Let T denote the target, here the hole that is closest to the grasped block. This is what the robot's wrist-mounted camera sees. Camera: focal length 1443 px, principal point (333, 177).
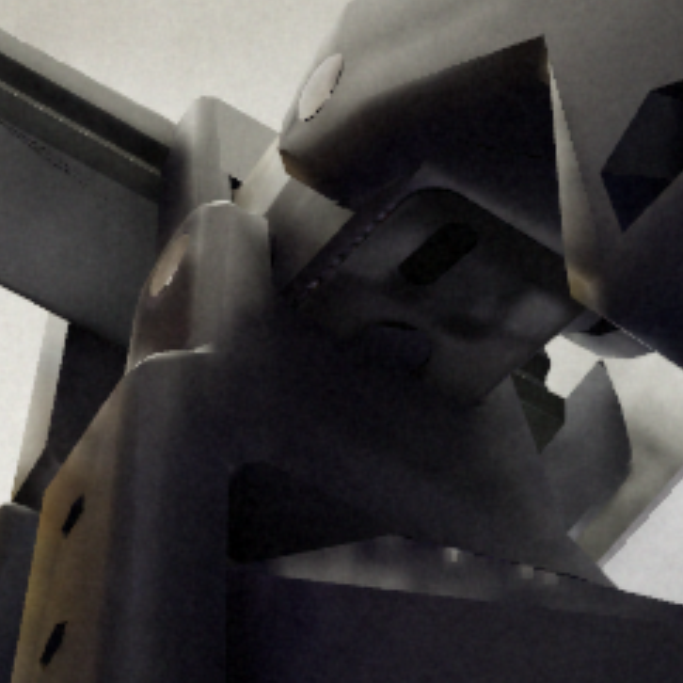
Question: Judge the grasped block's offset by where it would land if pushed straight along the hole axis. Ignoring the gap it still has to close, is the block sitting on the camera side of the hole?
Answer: No
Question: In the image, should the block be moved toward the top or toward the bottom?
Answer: Bottom
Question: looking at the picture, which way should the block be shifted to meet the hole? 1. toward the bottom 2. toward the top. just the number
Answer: 1
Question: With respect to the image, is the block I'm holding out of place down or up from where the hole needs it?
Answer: up
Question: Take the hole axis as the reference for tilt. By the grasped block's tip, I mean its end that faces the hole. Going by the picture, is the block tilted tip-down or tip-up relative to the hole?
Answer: tip-up
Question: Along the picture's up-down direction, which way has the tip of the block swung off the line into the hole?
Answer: Upward
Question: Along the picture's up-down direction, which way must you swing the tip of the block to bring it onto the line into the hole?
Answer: Downward
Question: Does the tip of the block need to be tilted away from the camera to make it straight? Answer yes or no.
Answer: no
